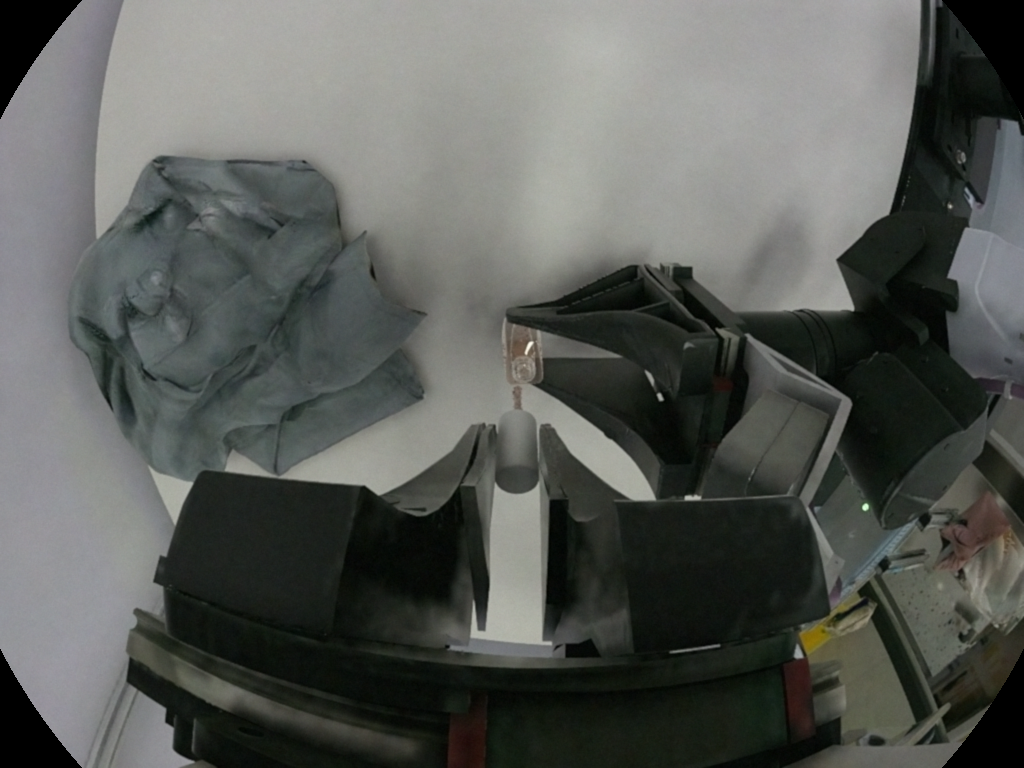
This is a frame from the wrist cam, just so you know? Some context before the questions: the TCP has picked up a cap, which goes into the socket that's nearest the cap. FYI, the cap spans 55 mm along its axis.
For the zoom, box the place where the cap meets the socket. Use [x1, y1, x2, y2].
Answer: [430, 320, 550, 440]
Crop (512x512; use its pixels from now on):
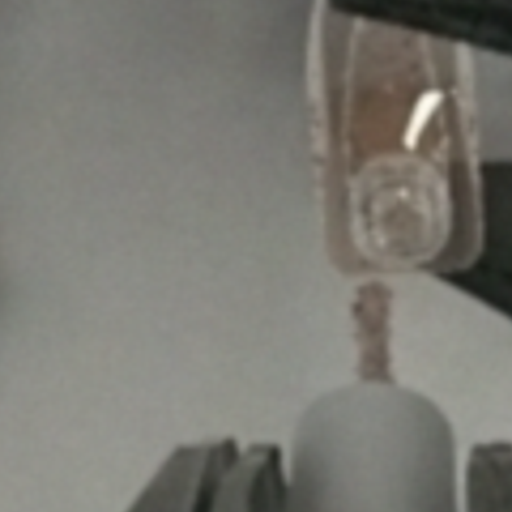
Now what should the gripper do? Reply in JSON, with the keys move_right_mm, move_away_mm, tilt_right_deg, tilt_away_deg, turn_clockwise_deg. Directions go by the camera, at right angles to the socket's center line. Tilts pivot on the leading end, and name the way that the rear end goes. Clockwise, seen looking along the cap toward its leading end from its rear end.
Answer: {"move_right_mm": 3.0, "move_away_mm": 4.1, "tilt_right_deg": 0, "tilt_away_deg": -4, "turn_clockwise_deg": 0}
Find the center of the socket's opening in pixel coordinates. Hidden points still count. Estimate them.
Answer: (400, 229)
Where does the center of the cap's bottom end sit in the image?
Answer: (373, 292)
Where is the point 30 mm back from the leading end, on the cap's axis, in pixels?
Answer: (371, 484)
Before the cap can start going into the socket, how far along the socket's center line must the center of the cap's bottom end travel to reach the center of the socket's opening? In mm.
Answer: 21 mm
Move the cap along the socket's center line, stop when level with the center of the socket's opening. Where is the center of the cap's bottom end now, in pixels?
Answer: (373, 198)
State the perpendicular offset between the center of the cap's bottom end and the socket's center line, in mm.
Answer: 5 mm
